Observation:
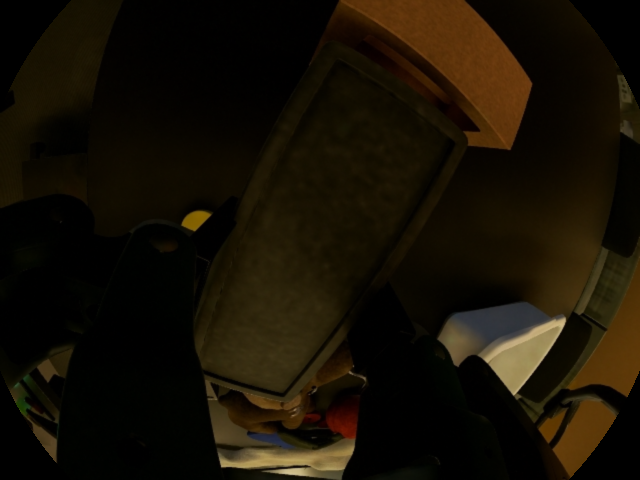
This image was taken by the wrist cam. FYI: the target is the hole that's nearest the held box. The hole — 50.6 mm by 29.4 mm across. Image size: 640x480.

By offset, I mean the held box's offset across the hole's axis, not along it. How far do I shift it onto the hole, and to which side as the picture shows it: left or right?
5 mm to the right

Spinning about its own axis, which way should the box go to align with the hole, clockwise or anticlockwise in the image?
It should go clockwise.

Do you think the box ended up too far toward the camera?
Yes
